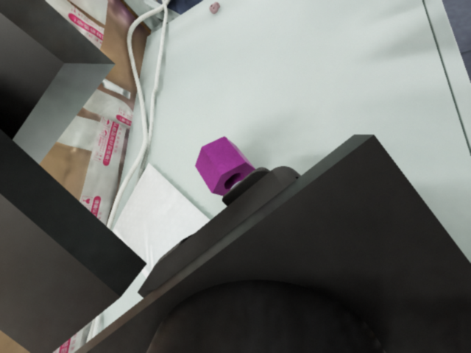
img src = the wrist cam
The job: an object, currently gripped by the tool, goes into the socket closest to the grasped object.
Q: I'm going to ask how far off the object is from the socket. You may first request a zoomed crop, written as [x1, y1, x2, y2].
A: [190, 130, 290, 230]
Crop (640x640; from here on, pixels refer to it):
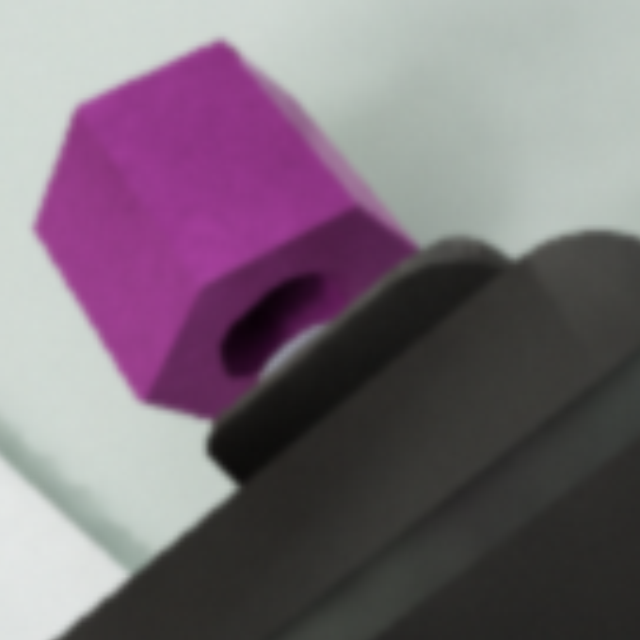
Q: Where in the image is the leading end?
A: [299, 347]
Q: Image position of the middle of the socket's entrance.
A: [286, 325]
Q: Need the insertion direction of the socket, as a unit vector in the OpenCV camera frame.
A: [-0.52, -0.71, 0.47]
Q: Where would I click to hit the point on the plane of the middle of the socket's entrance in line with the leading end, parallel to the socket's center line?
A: [285, 327]
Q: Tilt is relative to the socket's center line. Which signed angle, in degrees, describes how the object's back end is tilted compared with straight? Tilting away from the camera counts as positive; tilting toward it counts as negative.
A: +7°
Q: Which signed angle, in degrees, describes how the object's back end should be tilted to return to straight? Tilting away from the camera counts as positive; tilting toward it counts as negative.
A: -7°
